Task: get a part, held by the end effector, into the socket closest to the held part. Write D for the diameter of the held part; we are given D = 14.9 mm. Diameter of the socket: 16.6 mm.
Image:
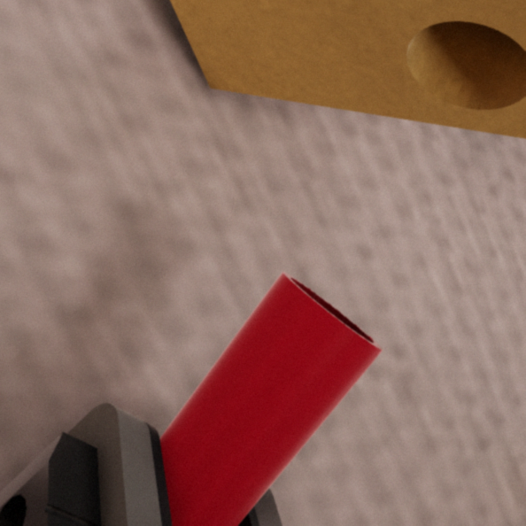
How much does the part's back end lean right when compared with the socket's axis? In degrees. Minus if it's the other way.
-14
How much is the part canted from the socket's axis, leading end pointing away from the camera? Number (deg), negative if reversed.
-24
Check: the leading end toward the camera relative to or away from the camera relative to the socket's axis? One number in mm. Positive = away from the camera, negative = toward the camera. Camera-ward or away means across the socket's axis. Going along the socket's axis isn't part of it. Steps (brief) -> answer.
Leading end at (331, 309), socket at (468, 67)
Gap along the axis ≈ 37.0 mm
Pushed straight in, it lands at (429, 87)
Its miss has a component of 30.7 px away from the camera
Scale that way ≈ 4.79 px/mm
Offset = 30.7 / 4.79 = 6.4 mm
So: 6.4
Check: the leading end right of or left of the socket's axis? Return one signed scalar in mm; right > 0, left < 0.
-3.7
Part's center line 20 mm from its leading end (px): (232, 437)
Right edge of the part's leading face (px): (382, 349)
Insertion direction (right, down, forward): [0.46, -0.79, 0.41]
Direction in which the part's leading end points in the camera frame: [0.60, -0.80, -0.05]
